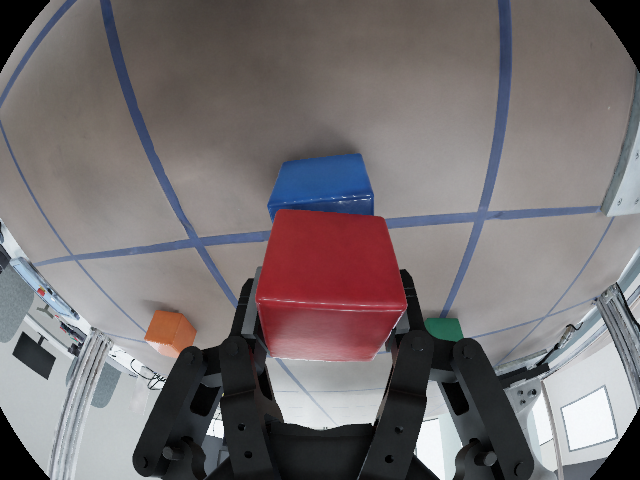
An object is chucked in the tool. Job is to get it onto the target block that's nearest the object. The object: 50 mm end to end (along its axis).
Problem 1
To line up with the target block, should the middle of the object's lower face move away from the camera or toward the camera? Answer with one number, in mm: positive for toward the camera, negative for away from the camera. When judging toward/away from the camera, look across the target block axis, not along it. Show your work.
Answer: Leading end at (326, 249), target block at (325, 240)
Gap along the axis ≈ 2.2 mm
Pushed straight on, it lands at (326, 246)
Its miss has a component of 6.0 px away from the camera
Scale that way ≈ 1.46 px/mm
Offset = 6.0 / 1.46 = 4.1 mm
=> 4.1
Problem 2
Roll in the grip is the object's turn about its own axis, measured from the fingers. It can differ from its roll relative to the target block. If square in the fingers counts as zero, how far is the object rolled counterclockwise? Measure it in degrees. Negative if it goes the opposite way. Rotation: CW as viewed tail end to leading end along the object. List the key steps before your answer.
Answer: Across its leading end, its midline runs from (278, 246) to (373, 252)
Square in the fingers, that would run from (280, 252) to (374, 245)
So it's rolled about 11° clockwise
=> -11
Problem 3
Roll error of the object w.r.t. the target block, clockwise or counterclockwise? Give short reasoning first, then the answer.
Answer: Across its leading end, its midline runs from (278, 246) to (373, 252)
Matched to the target block, that would run from (280, 253) to (374, 245)
So it's rolled about 12° clockwise
=> Clockwise
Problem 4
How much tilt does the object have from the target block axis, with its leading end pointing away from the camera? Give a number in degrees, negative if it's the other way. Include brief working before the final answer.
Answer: Leading end at (326, 249)
30 mm back along its center line: (326, 298)
If it were straight, that would be at (326, 298)
The difference has a component of 0.1 px toward the camera
At about 1.34 px/mm, that's 0.1 / 1.34 = 0.1 mm
Its tail end leans asin(0.1 / 30) = 0° that way
=> 0
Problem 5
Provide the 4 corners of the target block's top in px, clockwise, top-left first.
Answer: (265, 205), (374, 194), (373, 268), (288, 275)
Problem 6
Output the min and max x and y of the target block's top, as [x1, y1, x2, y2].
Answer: [265, 194, 374, 275]
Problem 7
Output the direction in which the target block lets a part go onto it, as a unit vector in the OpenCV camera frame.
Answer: [0.02, -0.67, 0.75]
